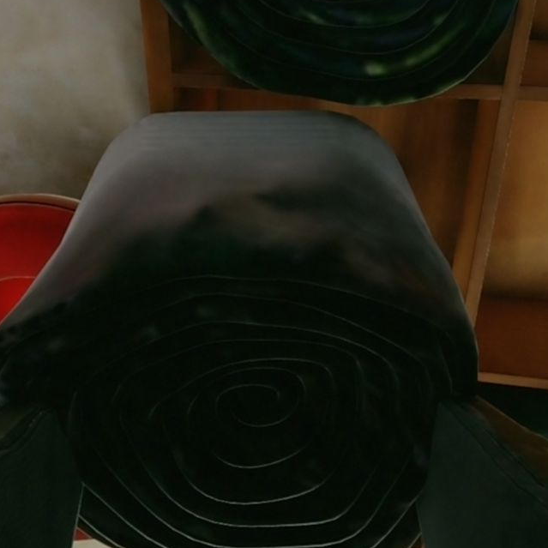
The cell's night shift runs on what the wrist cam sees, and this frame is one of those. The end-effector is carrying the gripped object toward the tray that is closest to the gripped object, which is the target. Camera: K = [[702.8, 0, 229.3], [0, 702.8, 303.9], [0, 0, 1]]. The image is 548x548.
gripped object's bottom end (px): (246, 257)
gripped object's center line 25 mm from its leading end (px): (245, 311)
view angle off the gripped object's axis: 30.7°
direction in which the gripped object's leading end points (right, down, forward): [0.03, -0.57, 0.82]
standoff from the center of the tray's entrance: 14.5 mm
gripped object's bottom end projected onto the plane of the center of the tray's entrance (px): (257, 232)

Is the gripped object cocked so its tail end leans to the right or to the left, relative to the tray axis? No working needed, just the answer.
right

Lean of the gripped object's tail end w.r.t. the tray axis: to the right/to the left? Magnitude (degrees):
11.4° right

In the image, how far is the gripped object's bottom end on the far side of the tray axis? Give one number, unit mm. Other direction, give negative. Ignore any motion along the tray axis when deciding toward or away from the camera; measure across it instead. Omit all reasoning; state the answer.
5.1

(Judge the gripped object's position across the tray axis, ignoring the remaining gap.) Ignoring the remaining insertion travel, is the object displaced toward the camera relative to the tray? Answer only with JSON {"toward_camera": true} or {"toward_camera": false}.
{"toward_camera": false}

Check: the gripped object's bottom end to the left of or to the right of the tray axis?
left
